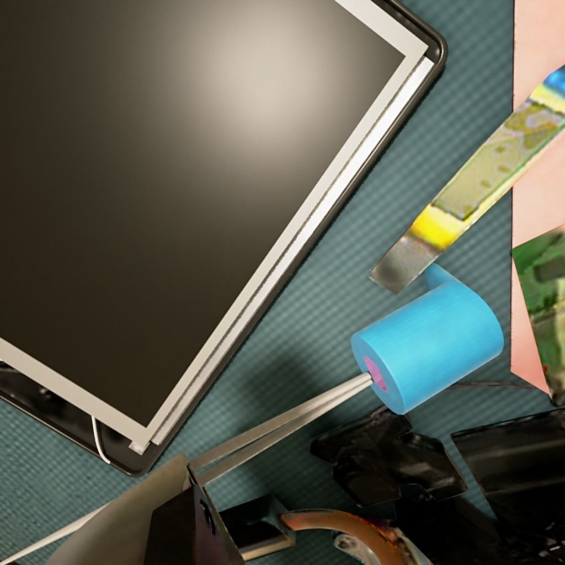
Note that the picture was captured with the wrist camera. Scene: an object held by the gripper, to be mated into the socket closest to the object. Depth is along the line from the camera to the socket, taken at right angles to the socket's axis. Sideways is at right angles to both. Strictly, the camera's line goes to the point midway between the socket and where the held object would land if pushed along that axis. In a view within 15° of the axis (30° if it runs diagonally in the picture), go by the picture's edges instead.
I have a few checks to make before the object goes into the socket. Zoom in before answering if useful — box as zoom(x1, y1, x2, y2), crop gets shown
zoom(290, 310, 440, 460)
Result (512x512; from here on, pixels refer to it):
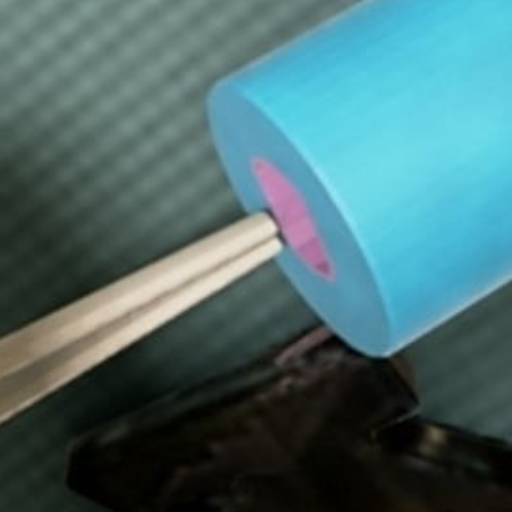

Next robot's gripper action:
Move the object 4.8 mm farther from the camera. Then guide it straight in.

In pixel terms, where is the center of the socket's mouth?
[292, 218]

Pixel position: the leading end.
[271, 230]

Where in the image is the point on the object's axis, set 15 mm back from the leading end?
[125, 311]

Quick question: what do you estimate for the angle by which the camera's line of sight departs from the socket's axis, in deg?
74.5

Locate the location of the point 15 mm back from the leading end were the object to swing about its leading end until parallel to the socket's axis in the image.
[127, 315]

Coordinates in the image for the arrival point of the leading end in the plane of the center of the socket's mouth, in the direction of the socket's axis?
[304, 210]
